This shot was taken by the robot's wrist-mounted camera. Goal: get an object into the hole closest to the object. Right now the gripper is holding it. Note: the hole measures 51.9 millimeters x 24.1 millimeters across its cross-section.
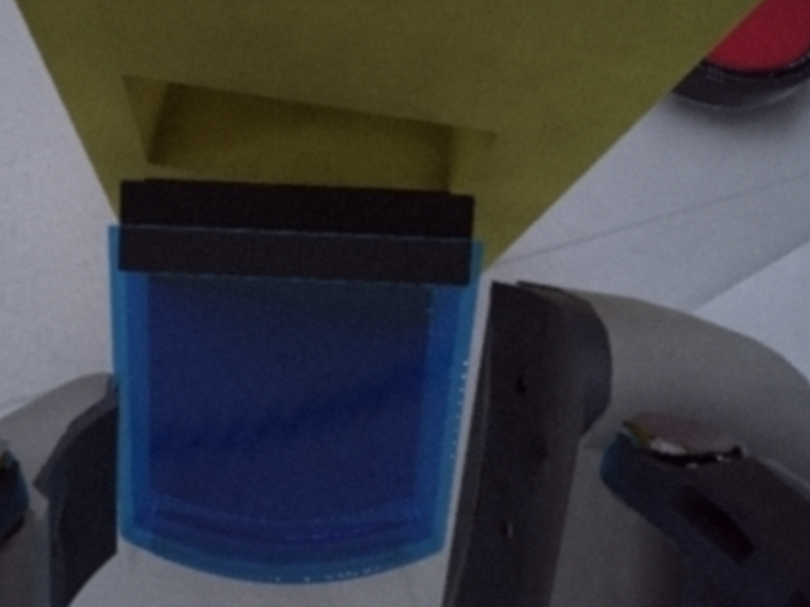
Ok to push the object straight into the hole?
No. Swing the object's tail end 6.4 degrees left and 23.1 degrees closer to the camera, pivoting on its leading end. Shift the object 3.2 mm farther from the camera. Then guide it straight in.
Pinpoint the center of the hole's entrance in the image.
(303, 150)
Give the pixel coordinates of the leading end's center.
(296, 188)
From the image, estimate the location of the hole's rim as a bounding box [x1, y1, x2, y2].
[120, 73, 500, 210]
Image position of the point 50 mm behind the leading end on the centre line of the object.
(281, 524)
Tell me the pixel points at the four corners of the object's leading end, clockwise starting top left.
(119, 174), (477, 190), (441, 199), (146, 186)
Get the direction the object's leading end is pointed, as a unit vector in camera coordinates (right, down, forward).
[0.04, -1.00, -0.08]
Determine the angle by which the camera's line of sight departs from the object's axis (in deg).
85.4 degrees
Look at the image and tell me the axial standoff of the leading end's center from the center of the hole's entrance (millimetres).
8.3 mm
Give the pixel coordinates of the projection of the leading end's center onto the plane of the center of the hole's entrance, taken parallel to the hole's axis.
(304, 138)
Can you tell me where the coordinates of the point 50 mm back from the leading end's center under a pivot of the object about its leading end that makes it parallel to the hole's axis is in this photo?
(237, 560)
